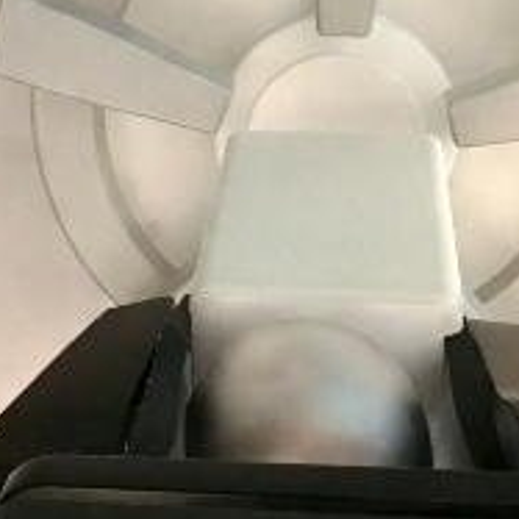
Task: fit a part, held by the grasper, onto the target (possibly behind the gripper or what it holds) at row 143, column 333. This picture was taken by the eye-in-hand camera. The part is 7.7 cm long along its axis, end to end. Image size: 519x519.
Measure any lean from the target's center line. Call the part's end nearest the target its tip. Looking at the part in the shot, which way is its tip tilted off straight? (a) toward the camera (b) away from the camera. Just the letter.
b

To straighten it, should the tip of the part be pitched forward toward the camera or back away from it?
The tip should be pitched forward toward the camera.

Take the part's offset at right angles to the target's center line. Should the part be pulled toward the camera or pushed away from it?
pulled

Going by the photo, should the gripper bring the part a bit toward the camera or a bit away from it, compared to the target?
A bit toward the camera, 4.7 mm.

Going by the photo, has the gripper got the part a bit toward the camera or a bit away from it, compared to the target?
A bit away from the camera, 4.7 mm.

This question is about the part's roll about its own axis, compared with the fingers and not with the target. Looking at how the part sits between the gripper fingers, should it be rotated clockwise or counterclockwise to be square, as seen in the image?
Counterclockwise

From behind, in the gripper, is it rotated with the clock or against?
with
